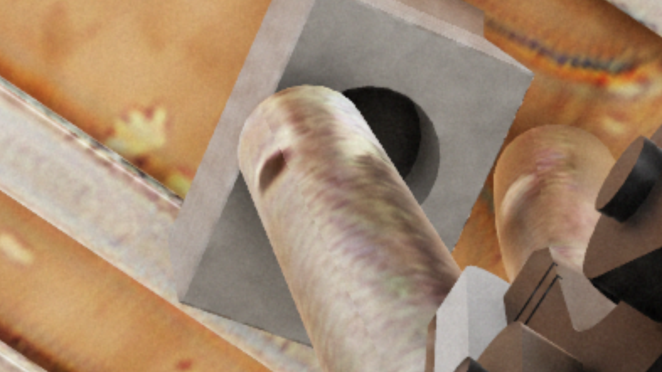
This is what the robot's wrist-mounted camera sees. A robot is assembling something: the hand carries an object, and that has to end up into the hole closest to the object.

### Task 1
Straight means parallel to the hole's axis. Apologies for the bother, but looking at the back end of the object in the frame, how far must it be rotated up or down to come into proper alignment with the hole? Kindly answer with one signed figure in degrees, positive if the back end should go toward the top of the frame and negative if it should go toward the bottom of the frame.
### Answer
+6°

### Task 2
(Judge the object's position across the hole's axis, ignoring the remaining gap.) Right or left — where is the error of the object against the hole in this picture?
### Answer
Left

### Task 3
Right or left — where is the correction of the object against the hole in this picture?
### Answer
Right

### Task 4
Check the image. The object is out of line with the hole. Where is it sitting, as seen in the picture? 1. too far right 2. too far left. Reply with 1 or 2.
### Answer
2

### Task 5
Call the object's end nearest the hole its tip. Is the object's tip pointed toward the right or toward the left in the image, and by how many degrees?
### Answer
Toward the left, 2°

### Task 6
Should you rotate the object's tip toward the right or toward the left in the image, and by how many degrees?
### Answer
Toward the right, 2°

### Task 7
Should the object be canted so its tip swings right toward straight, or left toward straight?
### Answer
Right

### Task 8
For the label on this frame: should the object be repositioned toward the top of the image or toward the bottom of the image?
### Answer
Bottom

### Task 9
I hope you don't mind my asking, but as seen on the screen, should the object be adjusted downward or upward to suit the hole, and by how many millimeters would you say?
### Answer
Downward, 4 mm
